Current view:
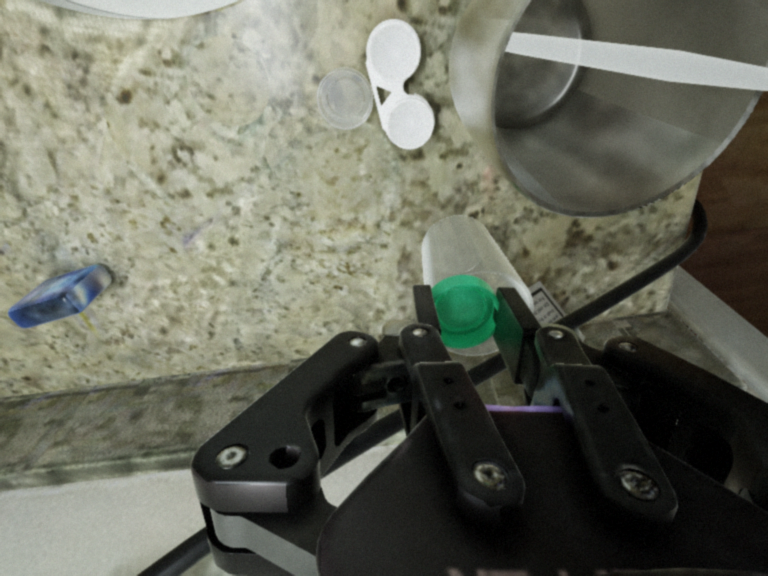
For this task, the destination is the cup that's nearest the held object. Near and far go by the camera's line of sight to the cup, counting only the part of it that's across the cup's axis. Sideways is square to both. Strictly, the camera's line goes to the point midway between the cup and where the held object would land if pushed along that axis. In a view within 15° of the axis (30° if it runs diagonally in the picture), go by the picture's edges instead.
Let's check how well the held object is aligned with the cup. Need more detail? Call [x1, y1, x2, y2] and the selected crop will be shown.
[270, 150, 580, 460]
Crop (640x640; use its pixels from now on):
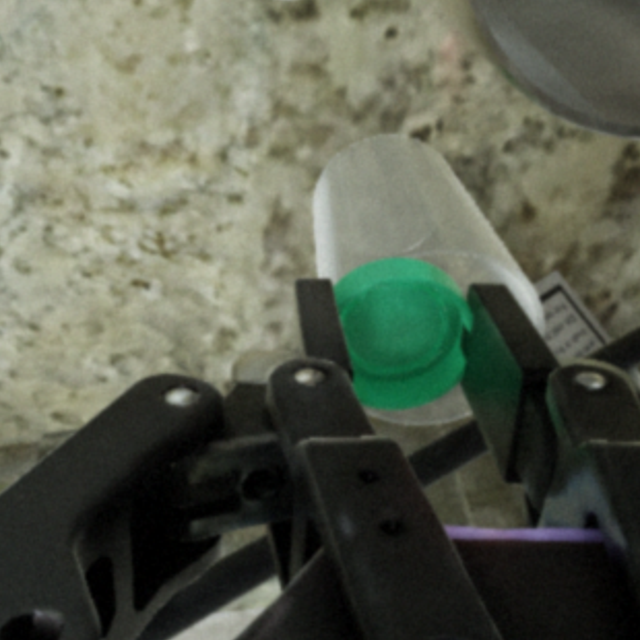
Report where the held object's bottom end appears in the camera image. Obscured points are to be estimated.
[391, 322]
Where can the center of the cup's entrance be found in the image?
[433, 343]
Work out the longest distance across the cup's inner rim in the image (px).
212 px
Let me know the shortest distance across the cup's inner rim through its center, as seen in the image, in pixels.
162 px
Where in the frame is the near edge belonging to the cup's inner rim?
[407, 260]
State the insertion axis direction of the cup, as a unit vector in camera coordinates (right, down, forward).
[-0.02, -0.54, 0.84]
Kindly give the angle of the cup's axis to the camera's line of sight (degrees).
39 deg
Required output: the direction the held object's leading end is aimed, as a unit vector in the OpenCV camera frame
[0.02, -0.47, 0.88]
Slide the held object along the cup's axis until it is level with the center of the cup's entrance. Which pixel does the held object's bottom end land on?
[373, 260]
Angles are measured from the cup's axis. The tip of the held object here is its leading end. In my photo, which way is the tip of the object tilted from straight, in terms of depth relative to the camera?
Away from the camera
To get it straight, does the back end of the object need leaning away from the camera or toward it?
Away from the camera
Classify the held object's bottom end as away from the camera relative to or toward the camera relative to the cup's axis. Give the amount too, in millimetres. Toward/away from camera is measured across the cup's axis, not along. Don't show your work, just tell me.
Toward, 27.9 mm
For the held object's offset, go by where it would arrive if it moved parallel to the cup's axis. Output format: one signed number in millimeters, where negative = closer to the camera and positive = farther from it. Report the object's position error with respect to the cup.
-27.9
